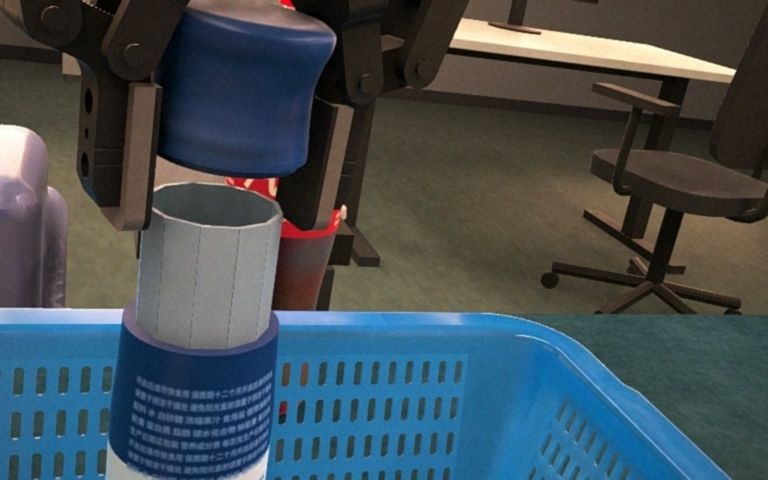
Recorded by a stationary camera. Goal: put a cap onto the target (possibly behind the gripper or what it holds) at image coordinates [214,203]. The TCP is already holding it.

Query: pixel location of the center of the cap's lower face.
(223, 151)
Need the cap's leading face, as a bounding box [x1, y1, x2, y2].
[145, 127, 297, 178]
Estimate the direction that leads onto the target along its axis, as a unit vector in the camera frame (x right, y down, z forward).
[-0.16, 0.93, 0.34]
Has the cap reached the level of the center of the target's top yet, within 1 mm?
no
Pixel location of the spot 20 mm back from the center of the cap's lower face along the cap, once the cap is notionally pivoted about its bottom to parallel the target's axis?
(230, 78)
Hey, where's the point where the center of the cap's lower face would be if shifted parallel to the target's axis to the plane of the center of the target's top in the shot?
(217, 206)
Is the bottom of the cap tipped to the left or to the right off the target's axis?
left
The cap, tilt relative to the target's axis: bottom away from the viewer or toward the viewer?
away
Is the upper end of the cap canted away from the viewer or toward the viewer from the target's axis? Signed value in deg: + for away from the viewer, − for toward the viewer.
-2
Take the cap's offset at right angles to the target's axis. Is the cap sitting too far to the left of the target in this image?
No
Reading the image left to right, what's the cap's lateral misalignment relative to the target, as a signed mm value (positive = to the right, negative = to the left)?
+1.0 mm
